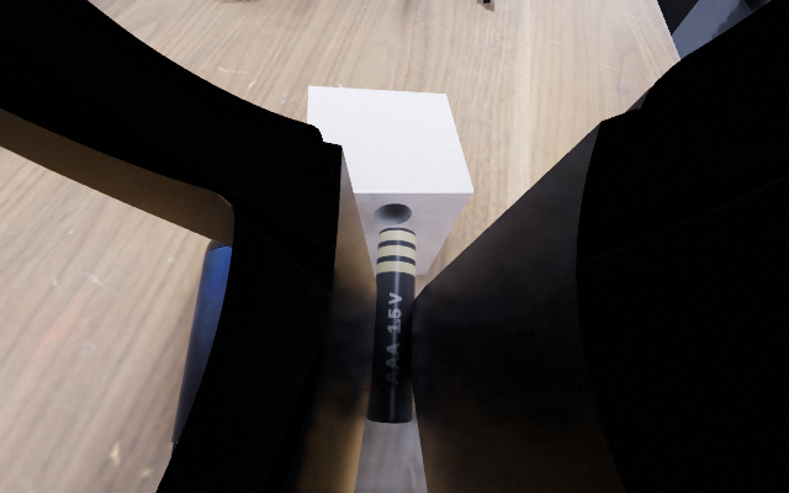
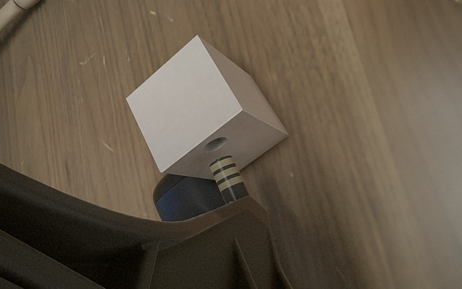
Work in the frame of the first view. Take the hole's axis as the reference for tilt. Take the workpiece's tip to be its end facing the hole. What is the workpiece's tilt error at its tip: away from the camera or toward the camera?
The tip is off by 5° toward the camera.
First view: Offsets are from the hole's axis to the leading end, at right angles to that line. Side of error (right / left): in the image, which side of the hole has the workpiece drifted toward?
Right
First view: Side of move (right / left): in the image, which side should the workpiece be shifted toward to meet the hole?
Left
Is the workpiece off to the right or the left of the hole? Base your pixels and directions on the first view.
It's off to the right.
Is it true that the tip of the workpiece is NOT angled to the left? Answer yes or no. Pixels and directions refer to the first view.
yes
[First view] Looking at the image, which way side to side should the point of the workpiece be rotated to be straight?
Left
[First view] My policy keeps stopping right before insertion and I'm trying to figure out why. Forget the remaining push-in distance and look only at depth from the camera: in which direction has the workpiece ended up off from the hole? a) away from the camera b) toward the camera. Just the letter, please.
b
